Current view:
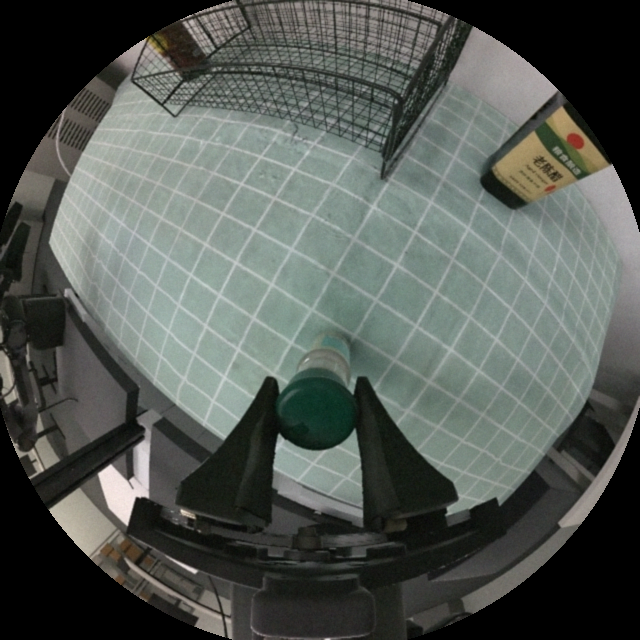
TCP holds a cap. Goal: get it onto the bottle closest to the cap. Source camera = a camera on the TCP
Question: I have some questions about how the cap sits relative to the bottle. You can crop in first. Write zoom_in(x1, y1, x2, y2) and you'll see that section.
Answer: zoom_in(260, 340, 360, 440)
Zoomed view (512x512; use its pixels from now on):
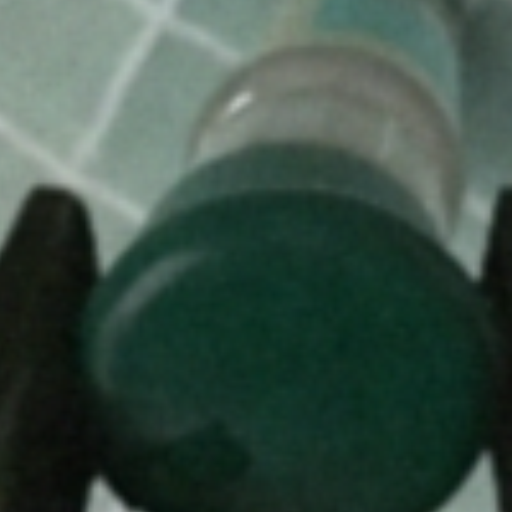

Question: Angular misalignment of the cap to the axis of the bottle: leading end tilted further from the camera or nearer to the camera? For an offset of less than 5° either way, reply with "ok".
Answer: ok

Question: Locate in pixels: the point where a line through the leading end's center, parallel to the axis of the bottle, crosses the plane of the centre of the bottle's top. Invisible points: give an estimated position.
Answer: (300, 261)

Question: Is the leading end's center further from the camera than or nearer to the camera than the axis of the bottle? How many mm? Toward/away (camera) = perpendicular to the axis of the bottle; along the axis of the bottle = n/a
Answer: further, 0.1 mm

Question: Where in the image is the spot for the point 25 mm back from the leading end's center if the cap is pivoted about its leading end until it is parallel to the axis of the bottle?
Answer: (251, 421)

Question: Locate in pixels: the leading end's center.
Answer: (290, 295)

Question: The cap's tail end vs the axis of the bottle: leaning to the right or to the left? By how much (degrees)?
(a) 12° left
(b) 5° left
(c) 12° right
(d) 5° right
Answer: d

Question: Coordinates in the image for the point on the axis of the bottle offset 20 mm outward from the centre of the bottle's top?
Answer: (275, 345)

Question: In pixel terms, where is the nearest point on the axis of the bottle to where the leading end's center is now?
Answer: (290, 295)

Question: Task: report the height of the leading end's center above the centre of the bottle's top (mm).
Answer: 8.9 mm

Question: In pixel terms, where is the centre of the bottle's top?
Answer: (300, 260)
